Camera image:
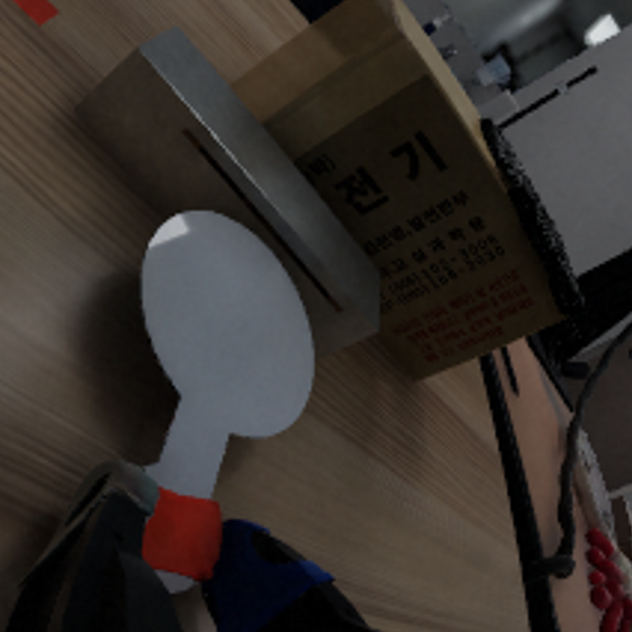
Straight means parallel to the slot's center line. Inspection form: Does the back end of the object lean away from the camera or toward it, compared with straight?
The back end leans 9° away from the camera.

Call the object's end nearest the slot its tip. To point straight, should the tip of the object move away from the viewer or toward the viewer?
away

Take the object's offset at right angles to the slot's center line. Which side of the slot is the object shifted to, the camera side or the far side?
The far side, 3 mm.

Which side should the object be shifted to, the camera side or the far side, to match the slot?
The camera side, 3 mm.
